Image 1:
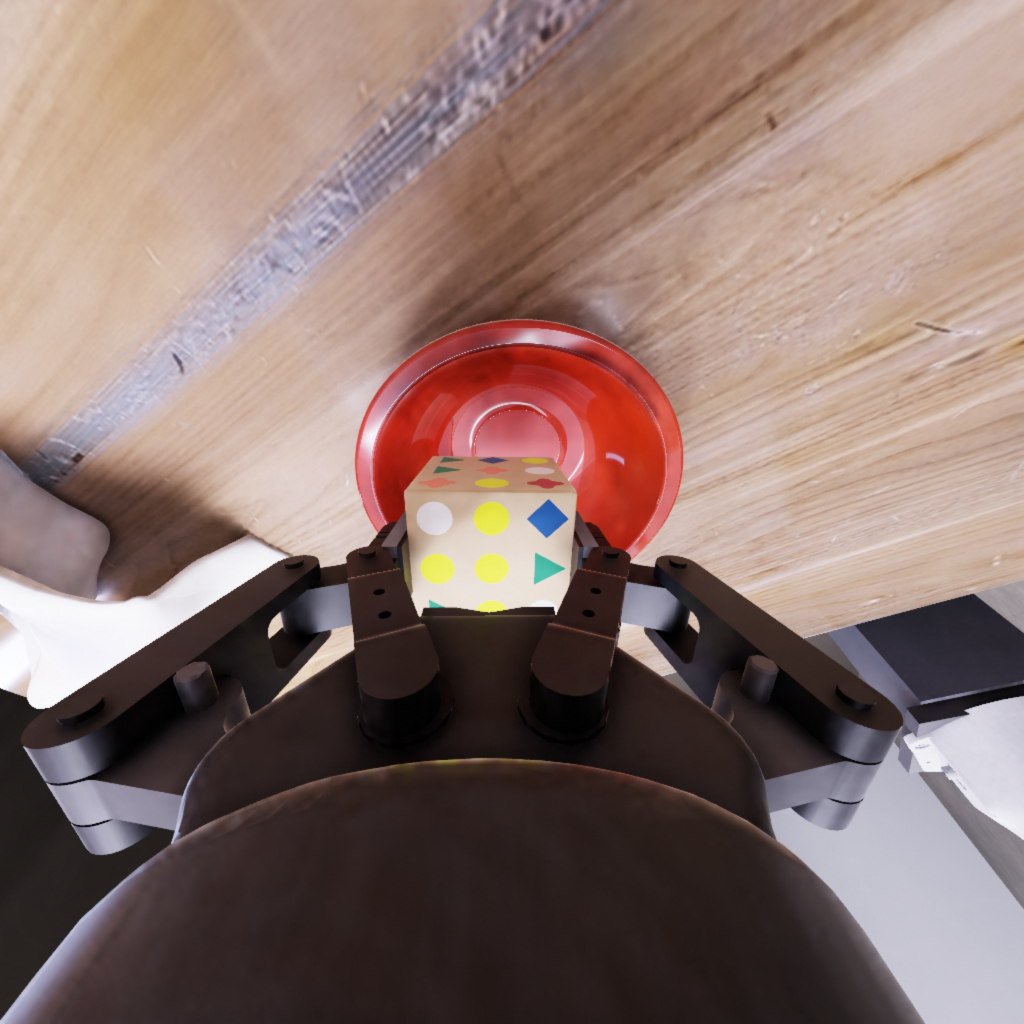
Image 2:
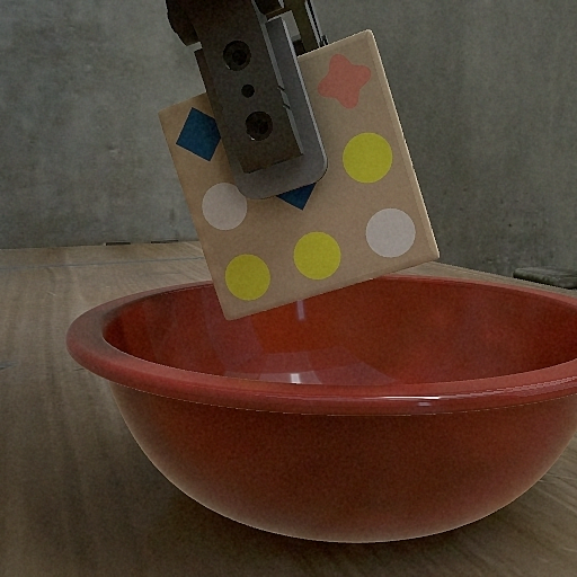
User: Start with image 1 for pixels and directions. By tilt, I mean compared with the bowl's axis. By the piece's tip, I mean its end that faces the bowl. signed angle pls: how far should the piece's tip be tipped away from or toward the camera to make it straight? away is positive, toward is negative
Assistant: -18°
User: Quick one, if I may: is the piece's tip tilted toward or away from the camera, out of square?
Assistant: Away
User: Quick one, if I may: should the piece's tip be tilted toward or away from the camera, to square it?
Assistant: Toward
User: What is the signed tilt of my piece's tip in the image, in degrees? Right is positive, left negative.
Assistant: -2°
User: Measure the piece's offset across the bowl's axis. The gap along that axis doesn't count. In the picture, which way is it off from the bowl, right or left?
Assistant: left
